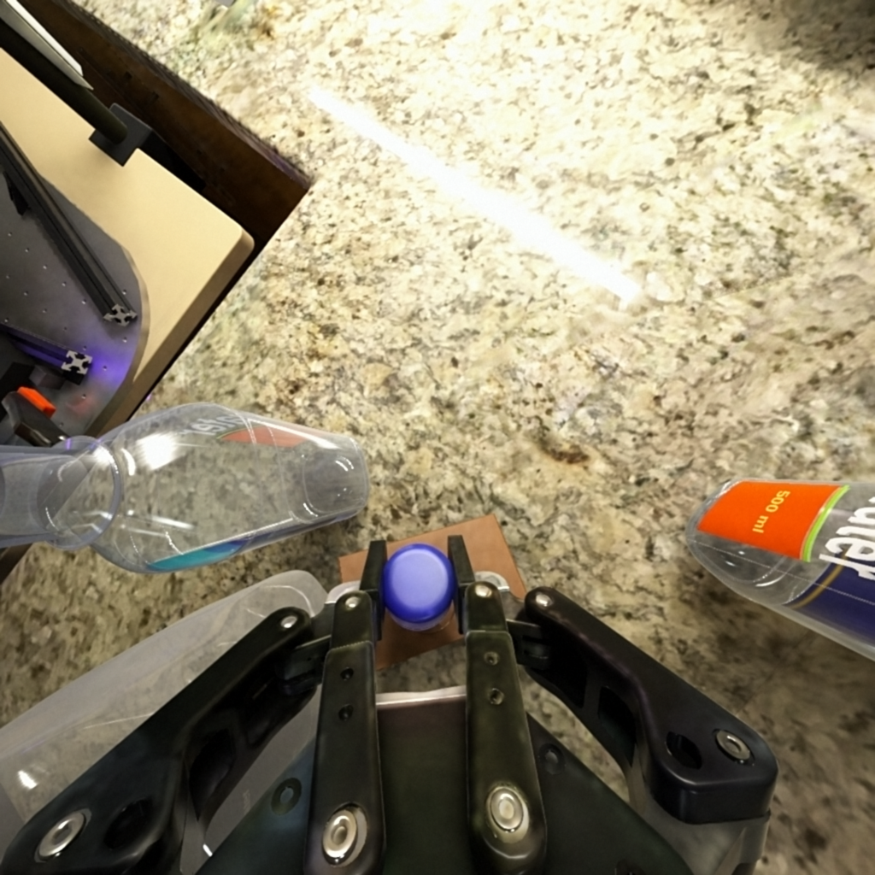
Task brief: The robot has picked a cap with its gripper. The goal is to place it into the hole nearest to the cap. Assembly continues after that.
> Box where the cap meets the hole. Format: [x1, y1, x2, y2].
[330, 510, 490, 670]
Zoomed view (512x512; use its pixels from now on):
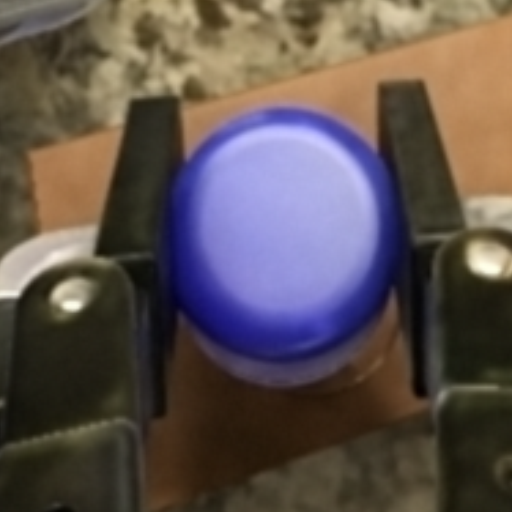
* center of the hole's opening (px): (314, 280)
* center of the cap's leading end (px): (284, 258)
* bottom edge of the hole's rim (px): (312, 394)
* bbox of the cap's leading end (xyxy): [174, 145, 394, 386]
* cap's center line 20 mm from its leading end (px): (283, 224)
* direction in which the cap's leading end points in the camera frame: [-0.04, 0.60, 0.80]
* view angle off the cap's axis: 11°
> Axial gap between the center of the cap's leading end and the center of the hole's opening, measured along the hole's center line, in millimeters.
Can't tell exactly from nearly end-on: about 17 to 37 mm. A look from the side would settle it.
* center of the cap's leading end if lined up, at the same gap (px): (330, 253)
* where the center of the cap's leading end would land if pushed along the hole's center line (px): (275, 284)
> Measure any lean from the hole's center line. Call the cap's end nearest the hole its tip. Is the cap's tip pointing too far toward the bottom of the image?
Yes
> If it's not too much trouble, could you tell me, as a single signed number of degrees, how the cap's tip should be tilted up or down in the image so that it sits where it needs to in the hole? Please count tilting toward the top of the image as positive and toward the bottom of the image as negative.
+4°
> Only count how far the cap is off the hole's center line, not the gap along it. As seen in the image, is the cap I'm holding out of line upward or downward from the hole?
downward
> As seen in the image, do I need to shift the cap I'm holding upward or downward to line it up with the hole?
upward
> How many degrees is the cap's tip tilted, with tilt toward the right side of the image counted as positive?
4°
